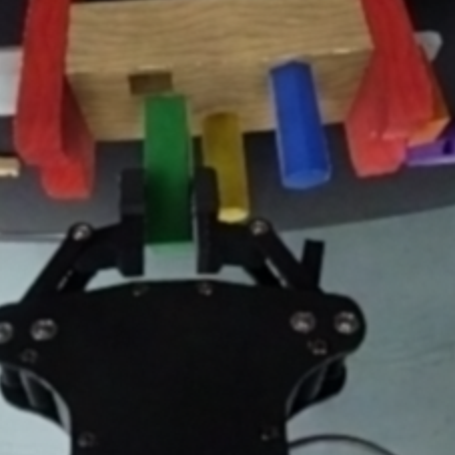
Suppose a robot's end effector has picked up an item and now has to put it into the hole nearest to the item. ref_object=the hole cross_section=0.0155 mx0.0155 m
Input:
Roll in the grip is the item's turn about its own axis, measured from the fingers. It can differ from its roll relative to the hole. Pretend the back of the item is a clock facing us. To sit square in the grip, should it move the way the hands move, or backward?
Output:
It should move the way the hands move, 9°.
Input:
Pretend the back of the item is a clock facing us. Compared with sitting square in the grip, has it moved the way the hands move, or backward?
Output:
It has moved backward, 9°.
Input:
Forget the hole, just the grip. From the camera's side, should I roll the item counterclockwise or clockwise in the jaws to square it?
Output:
clockwise
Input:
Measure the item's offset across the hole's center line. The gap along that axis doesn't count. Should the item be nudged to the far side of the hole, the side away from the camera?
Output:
No
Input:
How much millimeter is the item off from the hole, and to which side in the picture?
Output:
5.6 mm to the right
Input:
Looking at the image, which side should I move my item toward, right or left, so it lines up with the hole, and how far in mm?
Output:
Left, 5.6 mm
